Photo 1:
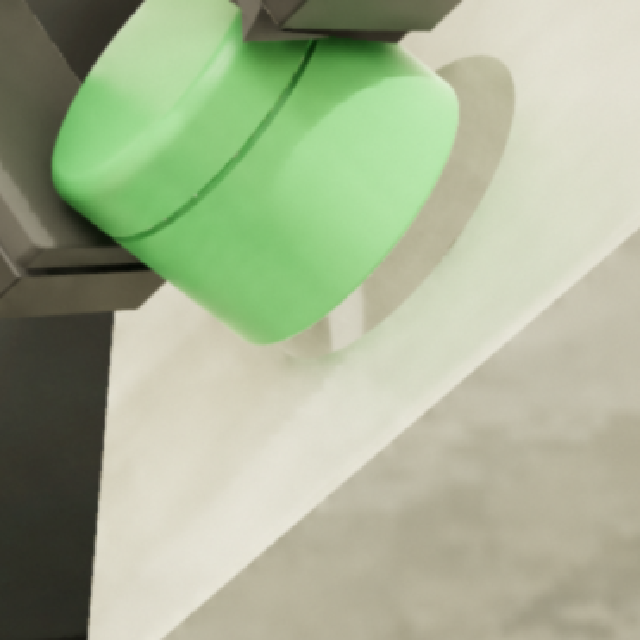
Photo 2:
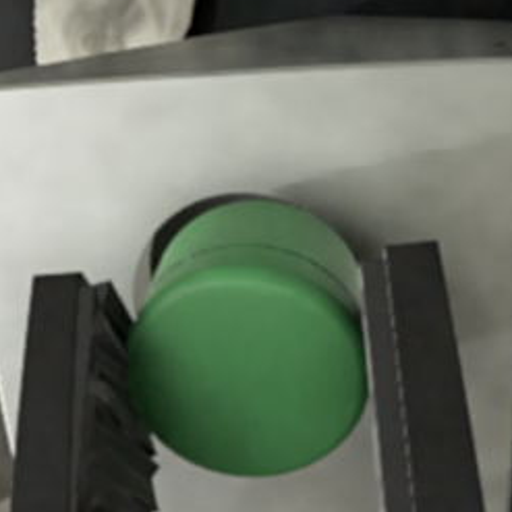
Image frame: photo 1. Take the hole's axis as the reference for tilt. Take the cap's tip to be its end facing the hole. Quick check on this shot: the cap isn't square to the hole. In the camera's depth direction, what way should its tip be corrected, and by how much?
Away from the camera, 2°
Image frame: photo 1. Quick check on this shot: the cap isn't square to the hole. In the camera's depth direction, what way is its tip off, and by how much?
Toward the camera, 2°
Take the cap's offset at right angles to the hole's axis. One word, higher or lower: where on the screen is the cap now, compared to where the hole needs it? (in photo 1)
lower
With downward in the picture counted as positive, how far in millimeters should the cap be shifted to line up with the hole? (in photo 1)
-3 mm
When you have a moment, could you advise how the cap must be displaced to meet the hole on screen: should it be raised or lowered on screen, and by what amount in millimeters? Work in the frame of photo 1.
Raised, 3 mm
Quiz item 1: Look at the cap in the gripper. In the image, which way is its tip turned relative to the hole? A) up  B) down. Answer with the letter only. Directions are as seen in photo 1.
B
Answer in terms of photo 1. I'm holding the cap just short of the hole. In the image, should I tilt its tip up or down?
Up
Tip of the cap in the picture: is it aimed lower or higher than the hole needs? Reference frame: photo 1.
lower
